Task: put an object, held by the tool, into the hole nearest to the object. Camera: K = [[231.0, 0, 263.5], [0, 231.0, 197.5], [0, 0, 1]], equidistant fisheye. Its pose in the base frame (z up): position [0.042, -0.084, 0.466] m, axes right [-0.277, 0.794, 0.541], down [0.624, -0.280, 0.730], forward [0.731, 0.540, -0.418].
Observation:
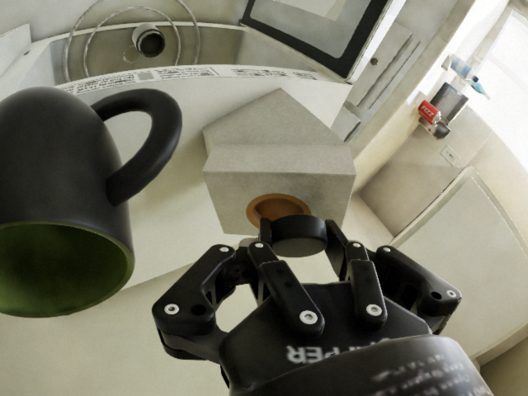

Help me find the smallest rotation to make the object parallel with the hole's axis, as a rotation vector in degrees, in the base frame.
[8, -6, -5]

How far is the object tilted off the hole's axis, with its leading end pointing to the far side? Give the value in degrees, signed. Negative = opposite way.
-9.7

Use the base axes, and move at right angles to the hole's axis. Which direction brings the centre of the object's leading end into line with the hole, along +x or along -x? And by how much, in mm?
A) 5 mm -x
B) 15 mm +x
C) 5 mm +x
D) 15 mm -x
B

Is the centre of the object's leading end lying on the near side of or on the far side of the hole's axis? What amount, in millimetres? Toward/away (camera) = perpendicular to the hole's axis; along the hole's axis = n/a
11 mm to the near side

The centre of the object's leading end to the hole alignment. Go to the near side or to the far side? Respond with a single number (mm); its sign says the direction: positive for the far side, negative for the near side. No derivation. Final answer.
11

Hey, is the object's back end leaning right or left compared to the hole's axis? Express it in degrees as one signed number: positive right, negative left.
5.5

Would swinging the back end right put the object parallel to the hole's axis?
no

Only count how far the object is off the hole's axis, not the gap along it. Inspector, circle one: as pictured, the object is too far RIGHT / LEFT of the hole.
Right

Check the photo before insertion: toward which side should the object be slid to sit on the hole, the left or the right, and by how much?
The left, 15 mm

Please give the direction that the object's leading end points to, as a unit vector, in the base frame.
[-0.13, 0.54, -0.83]

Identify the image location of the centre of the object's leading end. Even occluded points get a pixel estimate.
[296, 227]

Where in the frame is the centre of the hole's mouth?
[278, 216]

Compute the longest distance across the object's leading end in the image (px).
58

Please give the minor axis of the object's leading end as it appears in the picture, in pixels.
25

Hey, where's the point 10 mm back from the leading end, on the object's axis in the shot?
[297, 239]

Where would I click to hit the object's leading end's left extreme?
[267, 227]

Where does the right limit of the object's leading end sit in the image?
[324, 226]

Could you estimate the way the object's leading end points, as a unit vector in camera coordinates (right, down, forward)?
[0.02, -0.84, 0.55]

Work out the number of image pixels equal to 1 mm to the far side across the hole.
0.8

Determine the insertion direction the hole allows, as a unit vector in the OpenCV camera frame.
[0.12, -0.73, 0.67]

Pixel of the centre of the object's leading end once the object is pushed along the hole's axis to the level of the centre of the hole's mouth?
[297, 208]
